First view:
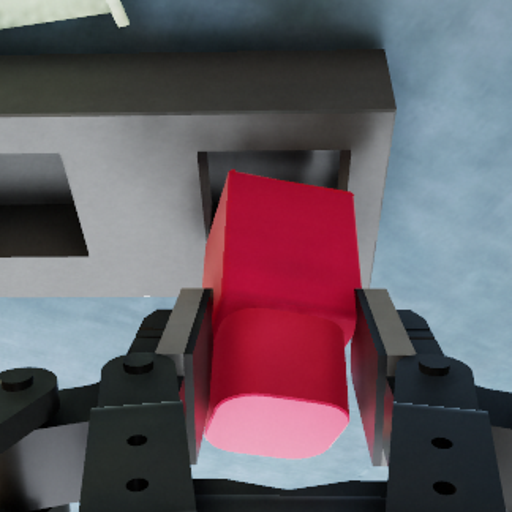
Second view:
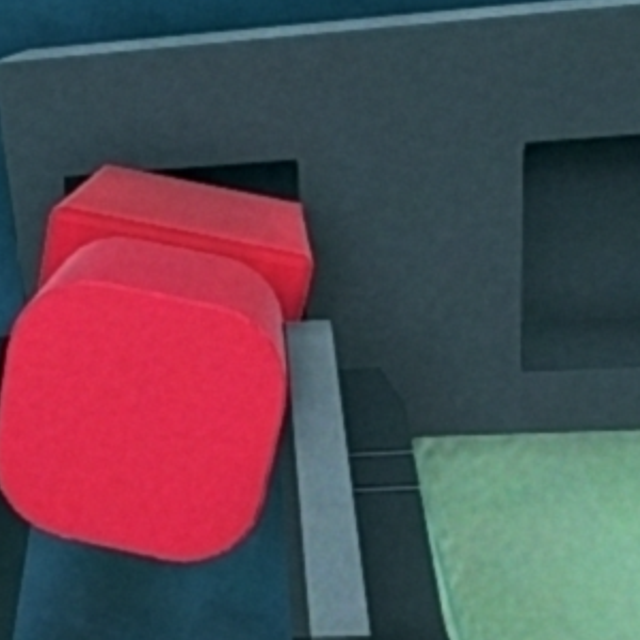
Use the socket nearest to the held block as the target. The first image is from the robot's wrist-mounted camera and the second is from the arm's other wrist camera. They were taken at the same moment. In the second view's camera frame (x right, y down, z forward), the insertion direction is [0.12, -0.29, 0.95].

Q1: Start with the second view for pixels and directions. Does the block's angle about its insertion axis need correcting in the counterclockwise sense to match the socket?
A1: Yes.
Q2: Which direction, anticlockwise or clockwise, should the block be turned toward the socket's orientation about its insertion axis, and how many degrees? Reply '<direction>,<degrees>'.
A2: anticlockwise,15.5
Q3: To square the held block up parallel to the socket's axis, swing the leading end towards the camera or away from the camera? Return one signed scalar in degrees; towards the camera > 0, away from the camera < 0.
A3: +3.6
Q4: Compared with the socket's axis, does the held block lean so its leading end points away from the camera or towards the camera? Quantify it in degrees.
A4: 3.6° away
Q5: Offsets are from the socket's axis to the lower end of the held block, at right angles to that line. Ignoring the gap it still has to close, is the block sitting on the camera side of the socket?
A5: Yes
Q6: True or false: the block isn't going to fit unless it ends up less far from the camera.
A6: False
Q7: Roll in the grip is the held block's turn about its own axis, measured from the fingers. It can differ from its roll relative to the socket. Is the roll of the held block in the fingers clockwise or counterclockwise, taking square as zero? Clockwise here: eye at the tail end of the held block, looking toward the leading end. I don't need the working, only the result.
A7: Clockwise
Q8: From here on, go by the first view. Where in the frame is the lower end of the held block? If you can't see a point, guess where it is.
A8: (275, 221)
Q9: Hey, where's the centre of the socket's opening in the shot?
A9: (274, 206)
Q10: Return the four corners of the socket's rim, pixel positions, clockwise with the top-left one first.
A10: (196, 151), (351, 149), (341, 255), (207, 256)
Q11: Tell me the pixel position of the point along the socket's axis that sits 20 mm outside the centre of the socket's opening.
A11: (274, 264)
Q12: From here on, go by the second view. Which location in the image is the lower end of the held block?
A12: (182, 279)
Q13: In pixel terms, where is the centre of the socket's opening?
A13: (188, 280)
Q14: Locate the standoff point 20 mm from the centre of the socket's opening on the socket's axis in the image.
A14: (177, 324)
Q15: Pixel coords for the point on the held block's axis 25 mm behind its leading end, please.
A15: (167, 327)
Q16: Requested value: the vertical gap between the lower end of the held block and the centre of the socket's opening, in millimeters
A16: 4.0
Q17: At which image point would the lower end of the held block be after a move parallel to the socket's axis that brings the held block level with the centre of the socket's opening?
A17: (185, 271)
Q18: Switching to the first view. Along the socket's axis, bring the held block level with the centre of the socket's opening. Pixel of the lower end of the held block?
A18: (275, 211)
